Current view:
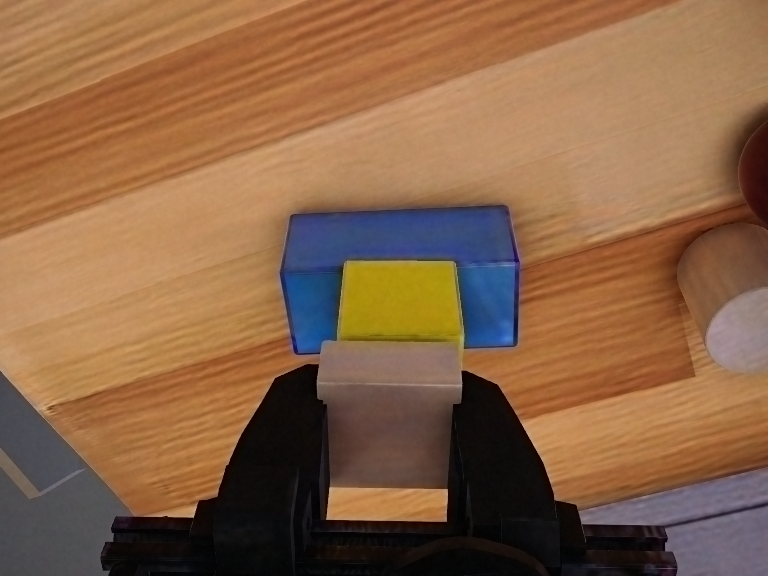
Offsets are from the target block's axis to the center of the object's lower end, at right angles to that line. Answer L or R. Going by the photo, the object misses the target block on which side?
L
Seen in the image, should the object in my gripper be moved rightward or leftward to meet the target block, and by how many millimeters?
Rightward, 2.4 mm
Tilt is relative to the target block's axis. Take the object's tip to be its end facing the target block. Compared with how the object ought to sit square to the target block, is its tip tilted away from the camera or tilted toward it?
Away from the camera
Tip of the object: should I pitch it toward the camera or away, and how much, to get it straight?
Toward, 2°
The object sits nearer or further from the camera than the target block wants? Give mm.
Nearer, 2.2 mm.
